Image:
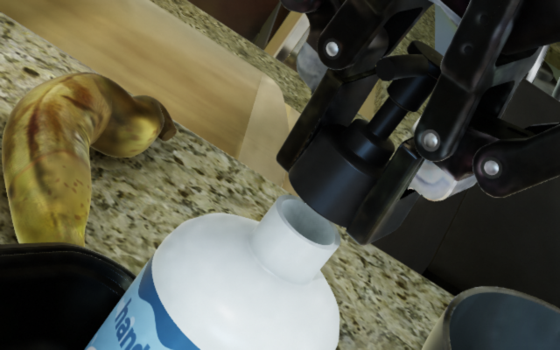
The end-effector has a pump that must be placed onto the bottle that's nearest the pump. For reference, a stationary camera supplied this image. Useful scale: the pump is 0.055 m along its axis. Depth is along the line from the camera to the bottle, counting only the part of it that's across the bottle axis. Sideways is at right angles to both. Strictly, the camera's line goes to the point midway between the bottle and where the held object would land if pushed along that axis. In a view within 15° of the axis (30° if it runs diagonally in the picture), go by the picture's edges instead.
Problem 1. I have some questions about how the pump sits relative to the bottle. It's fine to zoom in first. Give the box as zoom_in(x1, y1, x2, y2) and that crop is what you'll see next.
zoom_in(210, 30, 500, 320)
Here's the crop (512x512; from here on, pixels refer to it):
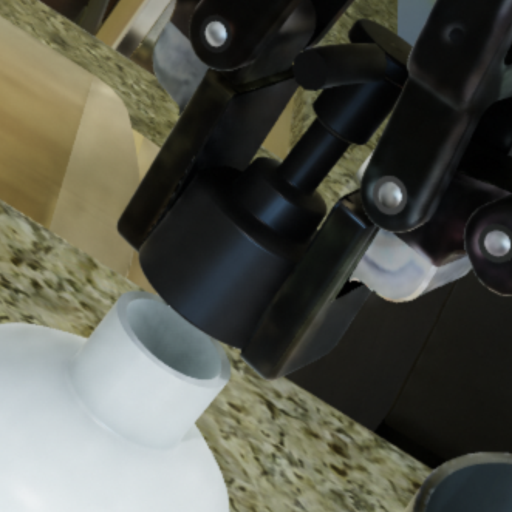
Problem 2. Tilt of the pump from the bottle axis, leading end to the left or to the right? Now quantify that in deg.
0.0 degrees
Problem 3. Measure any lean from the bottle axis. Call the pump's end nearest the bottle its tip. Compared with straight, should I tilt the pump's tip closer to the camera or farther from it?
Farther from the camera.
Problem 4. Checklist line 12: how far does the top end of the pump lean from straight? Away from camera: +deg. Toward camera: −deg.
4.3°
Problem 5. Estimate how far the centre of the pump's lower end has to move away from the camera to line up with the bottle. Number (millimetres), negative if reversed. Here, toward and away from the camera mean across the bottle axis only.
2.7
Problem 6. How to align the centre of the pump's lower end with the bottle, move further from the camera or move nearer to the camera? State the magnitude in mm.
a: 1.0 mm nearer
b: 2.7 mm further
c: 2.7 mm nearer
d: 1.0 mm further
b
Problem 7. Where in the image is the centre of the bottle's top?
(174, 338)
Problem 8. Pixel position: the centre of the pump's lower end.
(203, 297)
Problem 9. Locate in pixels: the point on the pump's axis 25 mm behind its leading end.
(289, 187)
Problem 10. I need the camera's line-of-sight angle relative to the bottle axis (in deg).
63.1
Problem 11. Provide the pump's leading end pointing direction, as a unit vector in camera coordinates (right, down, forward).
[-0.56, 0.74, 0.37]
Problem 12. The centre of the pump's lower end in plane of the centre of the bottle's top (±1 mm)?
no
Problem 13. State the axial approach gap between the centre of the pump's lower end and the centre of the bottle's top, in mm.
10.9
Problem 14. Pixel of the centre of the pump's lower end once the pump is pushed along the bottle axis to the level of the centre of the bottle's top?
(168, 342)
